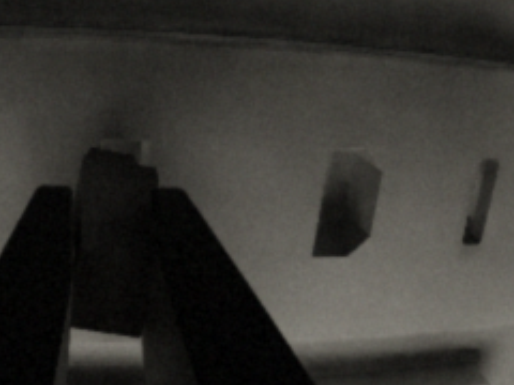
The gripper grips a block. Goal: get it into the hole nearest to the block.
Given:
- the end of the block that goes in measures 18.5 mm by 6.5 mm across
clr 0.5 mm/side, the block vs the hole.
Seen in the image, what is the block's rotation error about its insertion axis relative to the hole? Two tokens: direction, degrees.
clockwise 9

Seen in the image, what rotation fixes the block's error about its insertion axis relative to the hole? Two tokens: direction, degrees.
anticlockwise 9

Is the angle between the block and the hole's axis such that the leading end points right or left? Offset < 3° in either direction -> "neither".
neither

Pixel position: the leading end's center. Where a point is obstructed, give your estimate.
(98, 210)

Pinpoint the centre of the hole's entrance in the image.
(121, 202)

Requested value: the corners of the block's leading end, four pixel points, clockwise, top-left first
(89, 146), (134, 155), (106, 270), (64, 263)

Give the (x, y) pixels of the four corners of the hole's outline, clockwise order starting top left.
(100, 139), (151, 140), (142, 261), (93, 260)

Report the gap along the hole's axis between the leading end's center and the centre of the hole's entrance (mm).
2.8

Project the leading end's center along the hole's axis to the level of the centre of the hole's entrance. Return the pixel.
(97, 203)
